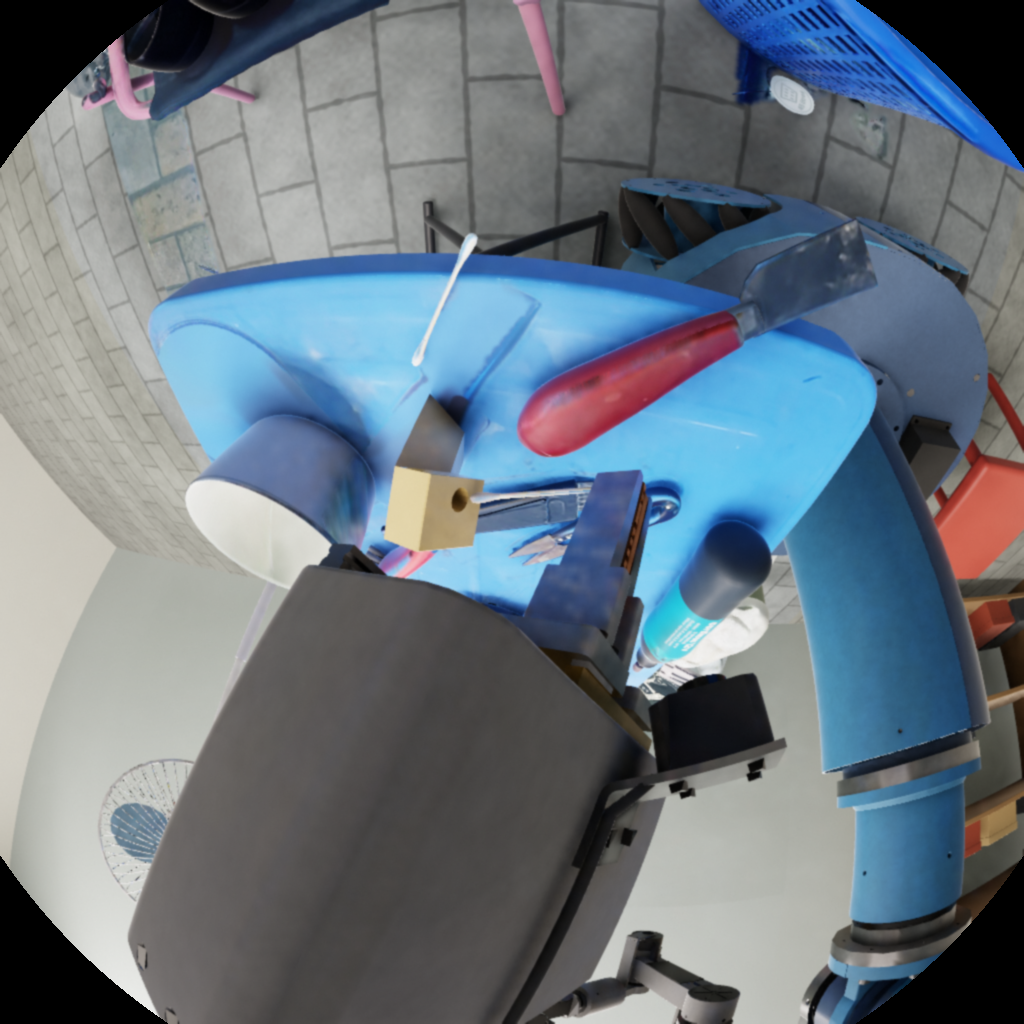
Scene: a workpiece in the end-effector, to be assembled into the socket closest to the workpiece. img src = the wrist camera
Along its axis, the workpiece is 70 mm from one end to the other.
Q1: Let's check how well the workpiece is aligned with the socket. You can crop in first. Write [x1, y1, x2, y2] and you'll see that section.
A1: [430, 450, 530, 550]
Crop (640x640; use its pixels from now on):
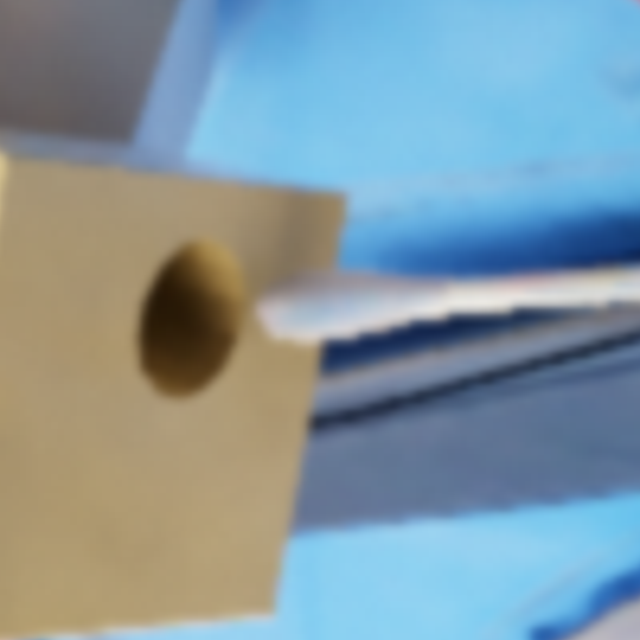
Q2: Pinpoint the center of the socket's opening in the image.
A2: (192,319)
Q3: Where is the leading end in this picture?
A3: (265,309)
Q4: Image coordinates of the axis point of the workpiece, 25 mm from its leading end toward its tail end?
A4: (589,283)
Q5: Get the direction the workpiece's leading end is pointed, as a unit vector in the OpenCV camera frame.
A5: [-0.84, 0.04, 0.55]
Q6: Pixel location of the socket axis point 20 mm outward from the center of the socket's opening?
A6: (449,385)
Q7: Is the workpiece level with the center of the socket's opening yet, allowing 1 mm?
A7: yes
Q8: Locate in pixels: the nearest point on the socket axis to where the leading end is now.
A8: (196,320)
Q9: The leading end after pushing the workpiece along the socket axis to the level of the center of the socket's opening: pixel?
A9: (261,308)
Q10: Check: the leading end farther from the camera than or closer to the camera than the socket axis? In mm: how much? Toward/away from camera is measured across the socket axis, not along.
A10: farther, 7 mm
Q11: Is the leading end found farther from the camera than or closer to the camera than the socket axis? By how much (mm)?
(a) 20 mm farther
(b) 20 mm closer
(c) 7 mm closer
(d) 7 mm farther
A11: d
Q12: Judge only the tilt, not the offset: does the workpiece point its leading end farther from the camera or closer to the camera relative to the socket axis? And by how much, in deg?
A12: farther, 4°
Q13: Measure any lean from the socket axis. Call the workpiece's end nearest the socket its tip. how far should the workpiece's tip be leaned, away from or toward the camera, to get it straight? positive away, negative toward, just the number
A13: -4°
